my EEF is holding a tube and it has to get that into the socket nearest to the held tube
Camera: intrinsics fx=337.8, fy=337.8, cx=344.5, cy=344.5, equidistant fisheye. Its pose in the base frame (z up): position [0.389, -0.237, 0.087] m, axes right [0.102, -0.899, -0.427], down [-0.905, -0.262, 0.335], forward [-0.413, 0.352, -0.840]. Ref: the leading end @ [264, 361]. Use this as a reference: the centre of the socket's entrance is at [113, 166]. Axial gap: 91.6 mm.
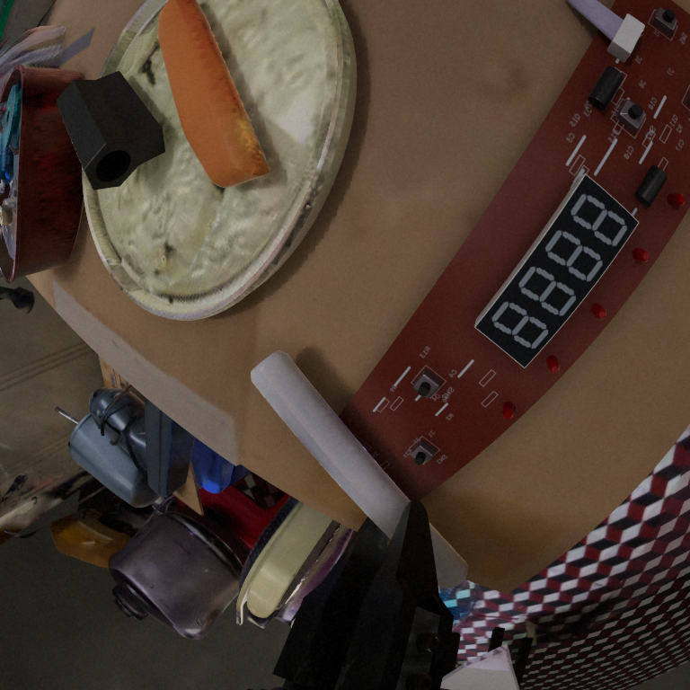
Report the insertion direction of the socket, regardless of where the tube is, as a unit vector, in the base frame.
[0.65, 0.76, 0.00]
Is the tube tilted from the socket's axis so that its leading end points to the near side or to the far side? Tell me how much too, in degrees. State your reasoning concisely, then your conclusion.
Leading end at [264, 361]
50 mm back along its center line: [371, 489]
If it were straight, that would be at [371, 491]
The difference has a component of 0.7 px to the far side
At about 1.21 px/mm, that's 0.7 / 1.21 = 0.6 mm
Its rear end leans asin(0.6 / 50) = 1° that way, so its leading end points to the near side
Answer: Near side, 1°
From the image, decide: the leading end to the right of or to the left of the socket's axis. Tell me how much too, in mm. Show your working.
Leading end at [264, 361], socket at [113, 166]
Gap along the axis ≈ 91.6 mm
Pushed straight in, it lands at [130, 164]
Its miss has a component of 16.1 px right
Scale that way ≈ 2.7 px/mm
Offset = 16.1 / 2.7 = 6.0 mm
Answer: Right, 6.0 mm
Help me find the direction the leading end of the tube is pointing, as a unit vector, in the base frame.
[0.65, 0.76, 0.02]
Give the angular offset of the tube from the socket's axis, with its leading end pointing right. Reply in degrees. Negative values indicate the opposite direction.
-1
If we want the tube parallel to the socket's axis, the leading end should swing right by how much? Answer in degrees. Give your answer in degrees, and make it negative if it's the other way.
1
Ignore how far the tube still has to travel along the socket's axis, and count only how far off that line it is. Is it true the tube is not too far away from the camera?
No
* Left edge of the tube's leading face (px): [247, 374]
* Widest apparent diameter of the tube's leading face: 43 px
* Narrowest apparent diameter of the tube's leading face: 4 px
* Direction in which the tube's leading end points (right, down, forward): [-0.62, -0.78, -0.01]
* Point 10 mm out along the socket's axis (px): [121, 181]
